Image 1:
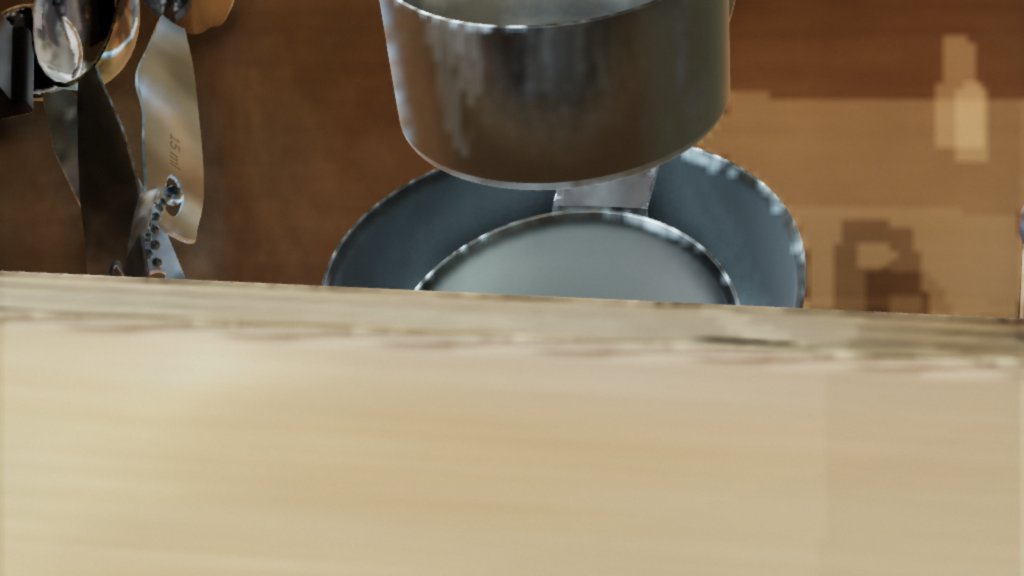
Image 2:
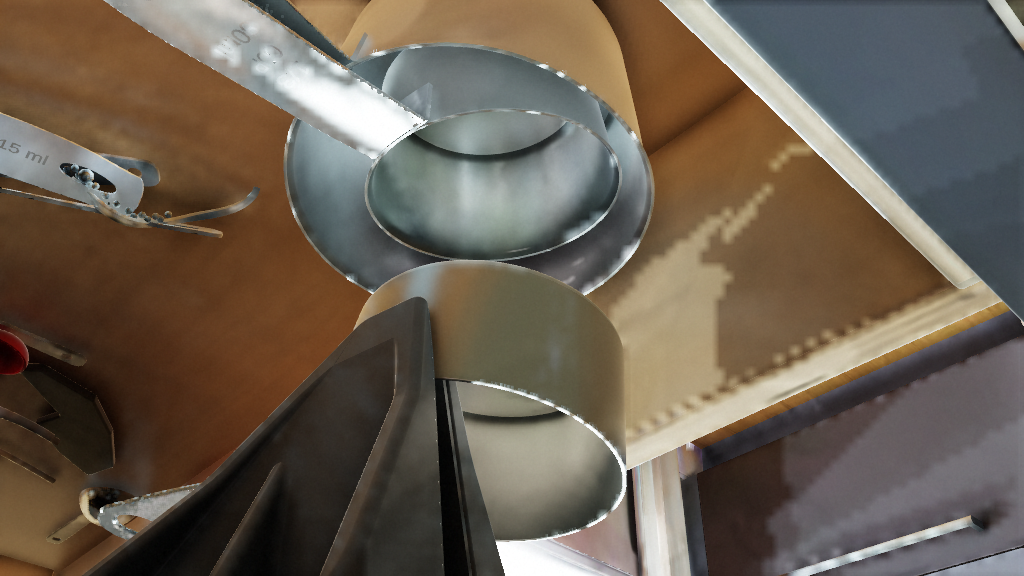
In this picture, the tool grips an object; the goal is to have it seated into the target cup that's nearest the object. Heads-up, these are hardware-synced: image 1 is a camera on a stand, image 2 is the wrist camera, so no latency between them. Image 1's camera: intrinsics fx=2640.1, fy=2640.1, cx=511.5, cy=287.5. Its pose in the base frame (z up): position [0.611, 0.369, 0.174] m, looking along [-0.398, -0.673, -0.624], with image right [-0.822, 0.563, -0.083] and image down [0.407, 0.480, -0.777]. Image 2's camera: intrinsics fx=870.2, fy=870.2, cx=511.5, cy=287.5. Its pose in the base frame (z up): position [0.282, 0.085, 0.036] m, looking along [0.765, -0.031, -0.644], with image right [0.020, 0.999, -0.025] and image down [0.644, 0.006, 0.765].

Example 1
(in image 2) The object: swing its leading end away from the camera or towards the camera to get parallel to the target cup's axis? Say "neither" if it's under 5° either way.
neither
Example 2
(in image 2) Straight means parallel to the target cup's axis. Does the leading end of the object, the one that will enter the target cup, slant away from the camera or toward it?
away
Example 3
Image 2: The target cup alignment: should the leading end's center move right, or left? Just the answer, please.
left
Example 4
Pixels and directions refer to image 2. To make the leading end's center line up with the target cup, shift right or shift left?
left
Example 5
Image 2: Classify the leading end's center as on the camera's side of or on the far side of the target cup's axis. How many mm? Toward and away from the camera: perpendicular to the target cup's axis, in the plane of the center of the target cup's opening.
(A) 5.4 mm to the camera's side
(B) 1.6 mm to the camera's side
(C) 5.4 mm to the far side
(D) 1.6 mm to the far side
D
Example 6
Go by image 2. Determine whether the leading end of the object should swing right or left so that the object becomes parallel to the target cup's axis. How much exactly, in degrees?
left, 4.5°
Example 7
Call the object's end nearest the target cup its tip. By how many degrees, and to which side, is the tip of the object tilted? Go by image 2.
4.5° to the right
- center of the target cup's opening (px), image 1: (569, 282)
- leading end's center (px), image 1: (562, 110)
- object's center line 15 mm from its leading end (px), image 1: (555, 28)
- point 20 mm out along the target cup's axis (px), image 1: (561, 189)
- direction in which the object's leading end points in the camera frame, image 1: [0.08, 0.83, 0.55]
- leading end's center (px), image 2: (489, 345)
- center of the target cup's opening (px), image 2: (471, 199)
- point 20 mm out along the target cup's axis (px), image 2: (465, 264)
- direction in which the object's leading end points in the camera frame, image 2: [0.10, -0.73, 0.68]
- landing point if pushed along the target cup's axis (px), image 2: (496, 206)
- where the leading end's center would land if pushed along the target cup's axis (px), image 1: (579, 304)
